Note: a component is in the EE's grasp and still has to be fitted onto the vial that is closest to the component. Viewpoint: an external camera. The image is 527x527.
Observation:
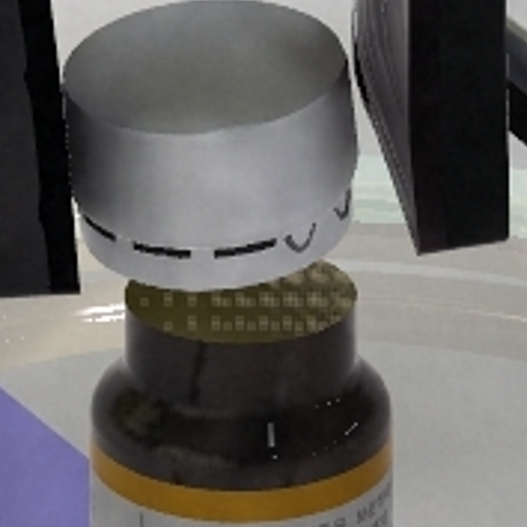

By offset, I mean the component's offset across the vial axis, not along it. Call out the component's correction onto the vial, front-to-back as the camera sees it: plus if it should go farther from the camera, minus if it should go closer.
+6 mm

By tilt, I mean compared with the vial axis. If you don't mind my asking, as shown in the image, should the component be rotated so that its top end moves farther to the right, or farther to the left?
Its top end should move 4° farther to the right.

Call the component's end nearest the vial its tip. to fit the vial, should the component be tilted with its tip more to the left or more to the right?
left

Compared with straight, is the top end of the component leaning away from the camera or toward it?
Toward

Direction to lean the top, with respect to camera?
Away from the camera.

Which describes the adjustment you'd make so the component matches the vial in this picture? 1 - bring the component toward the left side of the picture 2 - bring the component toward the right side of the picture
2

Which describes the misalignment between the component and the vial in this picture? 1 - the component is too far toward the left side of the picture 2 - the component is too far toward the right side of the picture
1

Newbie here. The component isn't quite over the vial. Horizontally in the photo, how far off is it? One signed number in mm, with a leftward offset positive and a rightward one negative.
+2 mm
